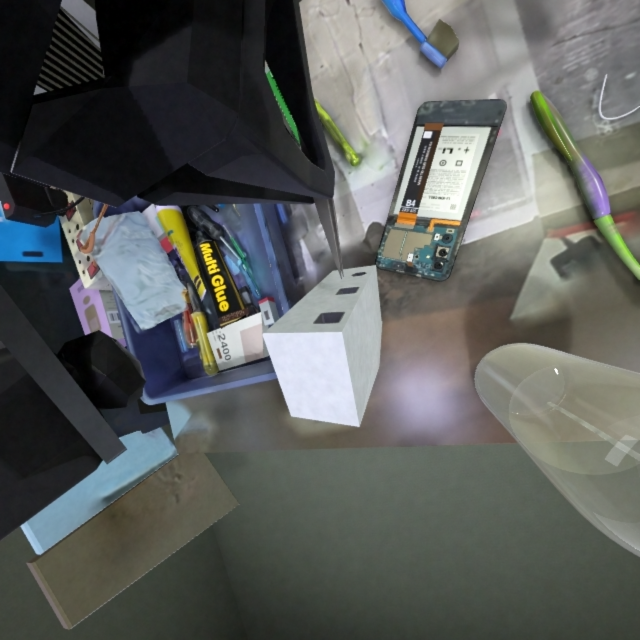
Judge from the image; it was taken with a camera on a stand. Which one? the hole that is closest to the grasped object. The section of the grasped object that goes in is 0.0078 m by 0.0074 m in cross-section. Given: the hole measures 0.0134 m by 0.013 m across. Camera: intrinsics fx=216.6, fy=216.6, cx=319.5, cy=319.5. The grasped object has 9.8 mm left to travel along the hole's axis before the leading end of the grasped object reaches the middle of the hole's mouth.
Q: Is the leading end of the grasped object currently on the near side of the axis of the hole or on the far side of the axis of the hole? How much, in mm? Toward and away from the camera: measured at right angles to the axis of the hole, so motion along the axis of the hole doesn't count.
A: Unclear from this view: probably between 7.0 mm to the near side and 4.0 mm to the far side. I'd look again from closer, or from another side.
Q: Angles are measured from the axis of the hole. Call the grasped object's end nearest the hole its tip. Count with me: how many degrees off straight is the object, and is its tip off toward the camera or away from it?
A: 10.0 degrees, away from the camera.
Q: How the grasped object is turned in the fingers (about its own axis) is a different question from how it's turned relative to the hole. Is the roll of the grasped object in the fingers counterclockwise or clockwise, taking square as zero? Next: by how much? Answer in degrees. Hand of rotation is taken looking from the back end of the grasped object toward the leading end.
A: Can't tell exactly from this view: probably between 20.0° clockwise and 20.0° counterclockwise. I'd look again from closer, or from another side.
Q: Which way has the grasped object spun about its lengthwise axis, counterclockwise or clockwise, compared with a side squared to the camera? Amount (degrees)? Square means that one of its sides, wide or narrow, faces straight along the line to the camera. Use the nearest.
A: Unclear from this view: probably between 37.0° clockwise and 3.0° counterclockwise. I'd look again from closer, or from another side.
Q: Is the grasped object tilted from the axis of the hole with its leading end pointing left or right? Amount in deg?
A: 3.7° right
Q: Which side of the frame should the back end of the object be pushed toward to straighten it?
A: Right
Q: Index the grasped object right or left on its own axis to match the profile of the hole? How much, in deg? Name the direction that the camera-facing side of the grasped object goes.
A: Unclear from this view: probably between 12.0° left and 28.0° right. A closer look or another angle would help.
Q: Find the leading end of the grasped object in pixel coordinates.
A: (342, 278)
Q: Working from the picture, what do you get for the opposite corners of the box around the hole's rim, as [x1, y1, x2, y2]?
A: [336, 286, 358, 294]
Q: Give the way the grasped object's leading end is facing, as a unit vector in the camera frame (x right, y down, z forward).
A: [0.27, 0.80, 0.54]
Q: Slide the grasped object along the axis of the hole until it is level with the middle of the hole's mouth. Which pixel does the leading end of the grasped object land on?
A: (344, 291)
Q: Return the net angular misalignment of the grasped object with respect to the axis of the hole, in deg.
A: 10.6
